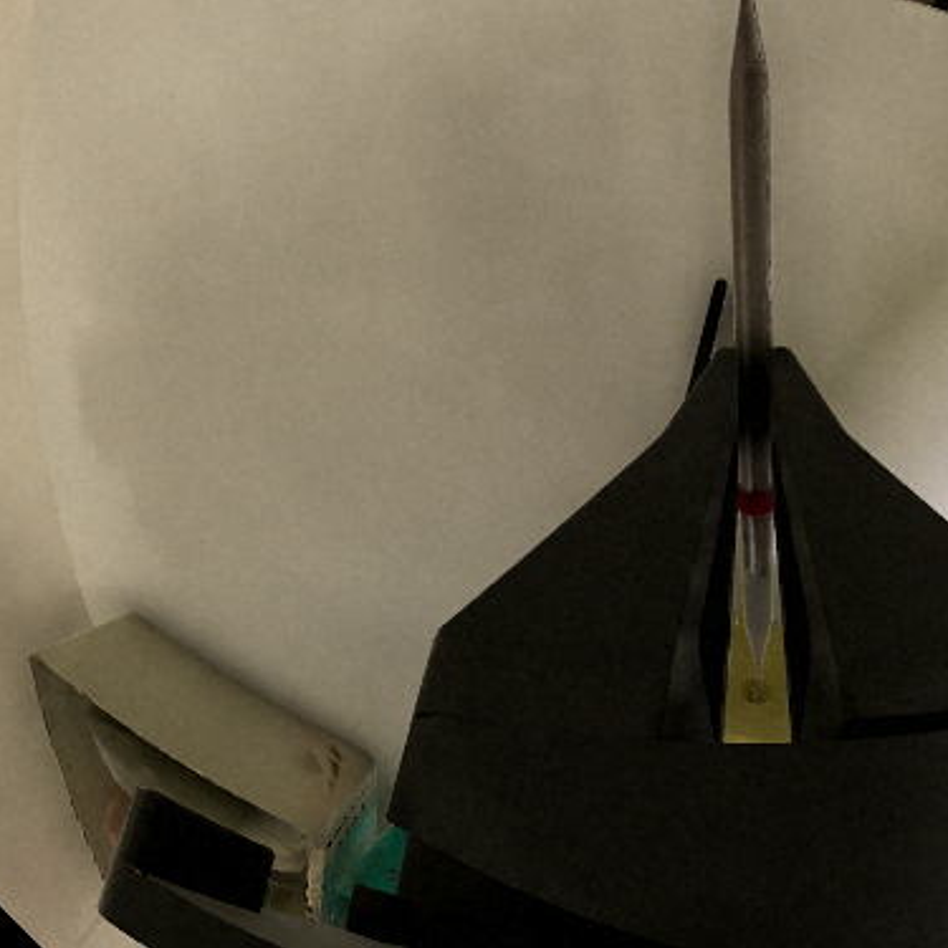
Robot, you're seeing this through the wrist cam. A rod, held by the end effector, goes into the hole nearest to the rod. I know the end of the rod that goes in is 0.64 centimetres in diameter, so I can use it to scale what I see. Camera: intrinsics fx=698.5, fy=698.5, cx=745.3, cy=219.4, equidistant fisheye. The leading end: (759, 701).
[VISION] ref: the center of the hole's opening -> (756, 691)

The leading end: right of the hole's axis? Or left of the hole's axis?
right
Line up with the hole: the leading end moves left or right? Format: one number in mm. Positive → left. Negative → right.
1.7
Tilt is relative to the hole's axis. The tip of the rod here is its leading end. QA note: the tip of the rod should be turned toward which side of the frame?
Left
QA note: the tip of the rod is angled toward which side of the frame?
Right
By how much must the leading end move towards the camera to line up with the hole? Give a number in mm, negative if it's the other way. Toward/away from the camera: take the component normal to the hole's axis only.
-5.9
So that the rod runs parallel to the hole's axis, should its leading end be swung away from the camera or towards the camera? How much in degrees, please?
towards, 11°
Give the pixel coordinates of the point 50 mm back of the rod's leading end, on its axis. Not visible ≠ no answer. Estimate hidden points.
(757, 569)
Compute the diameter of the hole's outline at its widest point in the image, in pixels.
35 px
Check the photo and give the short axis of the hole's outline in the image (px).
24 px
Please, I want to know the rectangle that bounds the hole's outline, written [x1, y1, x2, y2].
[738, 678, 773, 704]
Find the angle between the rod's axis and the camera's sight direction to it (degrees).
34°
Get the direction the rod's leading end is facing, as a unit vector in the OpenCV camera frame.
[0.02, 0.96, 0.29]
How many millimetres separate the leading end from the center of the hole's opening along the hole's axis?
3.0 mm
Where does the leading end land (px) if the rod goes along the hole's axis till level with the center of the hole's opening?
(756, 708)
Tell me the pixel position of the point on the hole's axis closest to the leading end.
(758, 684)
